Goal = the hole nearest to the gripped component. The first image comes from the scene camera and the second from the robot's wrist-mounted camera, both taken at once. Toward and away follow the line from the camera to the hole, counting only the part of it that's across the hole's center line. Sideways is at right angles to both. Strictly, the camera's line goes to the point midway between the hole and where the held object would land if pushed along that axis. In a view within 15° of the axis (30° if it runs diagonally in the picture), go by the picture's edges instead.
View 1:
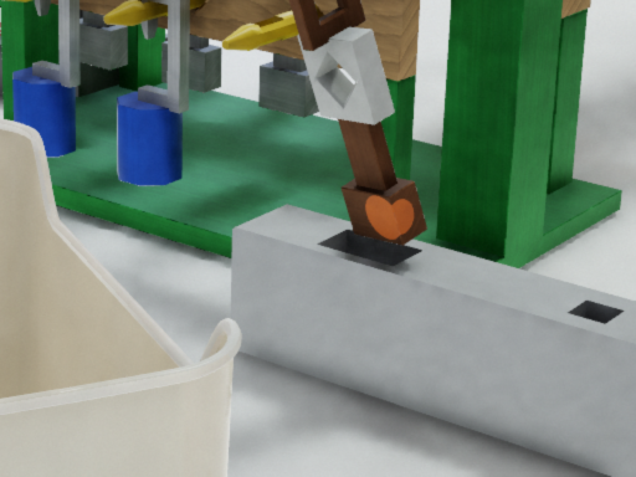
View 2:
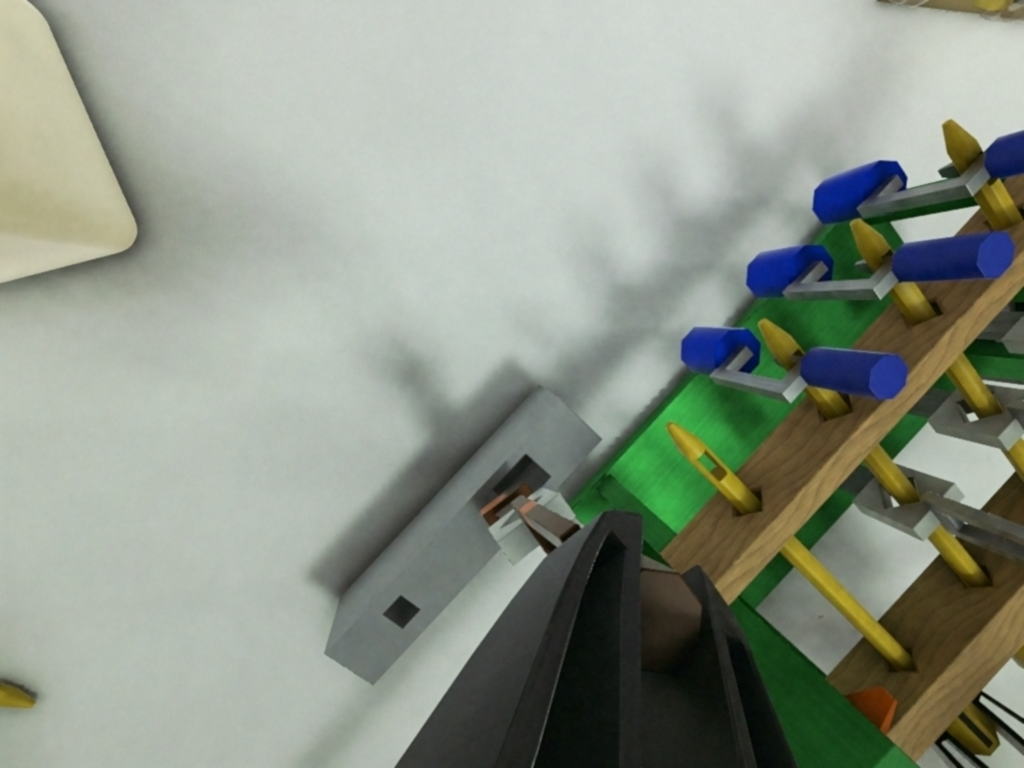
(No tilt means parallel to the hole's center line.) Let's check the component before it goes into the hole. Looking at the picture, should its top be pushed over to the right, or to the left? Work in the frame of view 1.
Right

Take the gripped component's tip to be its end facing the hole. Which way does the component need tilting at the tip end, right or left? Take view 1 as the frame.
Left

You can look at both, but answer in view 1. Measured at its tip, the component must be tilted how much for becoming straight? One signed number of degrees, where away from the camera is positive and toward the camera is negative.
-5°

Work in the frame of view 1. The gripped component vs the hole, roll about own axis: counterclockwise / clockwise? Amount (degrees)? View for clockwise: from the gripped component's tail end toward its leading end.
13° clockwise

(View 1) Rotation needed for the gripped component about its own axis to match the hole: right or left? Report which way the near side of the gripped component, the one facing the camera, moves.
Right

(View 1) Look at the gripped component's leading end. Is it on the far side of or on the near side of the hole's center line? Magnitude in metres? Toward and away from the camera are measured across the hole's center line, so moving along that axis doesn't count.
0.0050 m to the near side

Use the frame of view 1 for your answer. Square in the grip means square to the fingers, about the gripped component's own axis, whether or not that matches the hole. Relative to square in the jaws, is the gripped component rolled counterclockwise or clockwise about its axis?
Clockwise
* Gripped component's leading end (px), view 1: x=390, y=232
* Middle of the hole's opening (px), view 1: x=369, y=247
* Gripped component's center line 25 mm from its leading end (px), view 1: x=367, y=151
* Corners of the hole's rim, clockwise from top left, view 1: x=316, y=244, x=347, y=229, x=423, y=250, x=392, y=266
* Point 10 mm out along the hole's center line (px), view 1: x=371, y=213
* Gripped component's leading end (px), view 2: x=506, y=505
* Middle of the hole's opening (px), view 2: x=517, y=487
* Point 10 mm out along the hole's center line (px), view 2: x=522, y=497
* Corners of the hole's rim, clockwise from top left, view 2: x=525, y=453, x=551, y=476, x=510, y=521, x=483, y=498
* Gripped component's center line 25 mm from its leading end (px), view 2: x=516, y=513
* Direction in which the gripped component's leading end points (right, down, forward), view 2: [-0.15, 0.15, 0.98]
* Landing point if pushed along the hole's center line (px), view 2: x=503, y=498
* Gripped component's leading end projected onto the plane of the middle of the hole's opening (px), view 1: x=389, y=254

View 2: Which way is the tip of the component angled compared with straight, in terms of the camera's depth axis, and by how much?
Away from the camera, 17°

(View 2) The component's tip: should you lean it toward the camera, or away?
toward
